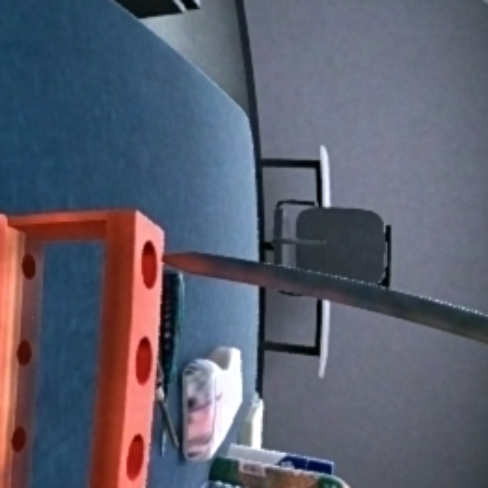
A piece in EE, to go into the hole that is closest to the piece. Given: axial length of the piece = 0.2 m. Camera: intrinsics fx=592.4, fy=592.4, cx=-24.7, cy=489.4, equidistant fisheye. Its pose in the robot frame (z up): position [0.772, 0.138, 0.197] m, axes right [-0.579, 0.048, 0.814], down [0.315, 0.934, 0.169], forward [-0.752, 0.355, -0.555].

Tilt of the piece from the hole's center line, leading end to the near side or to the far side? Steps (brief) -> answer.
If it were straight, the piece would be seen about 72° from end-on
It's seen about 59° from end-on
Its back end leans 72 - 59 = 13° to the near side, so its leading end points to the far side
=> Far side
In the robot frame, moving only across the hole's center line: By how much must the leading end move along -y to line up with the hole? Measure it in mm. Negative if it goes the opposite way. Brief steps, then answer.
Move toward the bottom of the picture ≈ 1.7 mm, along [-0.02, 1.00, 0.00]
Move to the far side ≈ -2.8 mm, along [-1.00, -0.02, 0.00]
y: 1.7 × 1.0 + -2.8 × -0.02 = 1.8 mm
=> -1.8
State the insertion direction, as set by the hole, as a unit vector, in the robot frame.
[0.00, 0.00, -1.00]
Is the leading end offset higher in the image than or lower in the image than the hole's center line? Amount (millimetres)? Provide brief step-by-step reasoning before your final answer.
Leading end at x=163, y=258, hole at x=149, y=265
Gap along the axis ≈ 2.7 mm
Pushed straight in, it lands at x=153, y=258
Its miss has a component of 6.6 px toward the top of the picture
Scale that way ≈ 3.81 px/mm
Offset = 6.6 / 3.81 = 1.7 mm
=> 1.7 mm higher
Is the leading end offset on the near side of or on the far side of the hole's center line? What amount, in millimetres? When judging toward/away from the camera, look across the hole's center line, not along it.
2.8 mm to the far side
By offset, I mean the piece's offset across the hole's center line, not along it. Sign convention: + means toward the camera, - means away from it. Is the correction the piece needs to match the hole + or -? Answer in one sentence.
The correction is +.
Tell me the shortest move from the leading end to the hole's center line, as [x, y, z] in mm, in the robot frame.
[2.8, 1.8, 0.0]
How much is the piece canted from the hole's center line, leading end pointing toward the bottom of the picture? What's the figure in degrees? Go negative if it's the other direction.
-6
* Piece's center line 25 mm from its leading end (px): x=251, y=272
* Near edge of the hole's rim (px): x=141, y=265
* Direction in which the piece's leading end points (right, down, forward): [-0.66, -0.34, 0.68]
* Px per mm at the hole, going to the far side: 1.3
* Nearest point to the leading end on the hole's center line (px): x=159, y=265
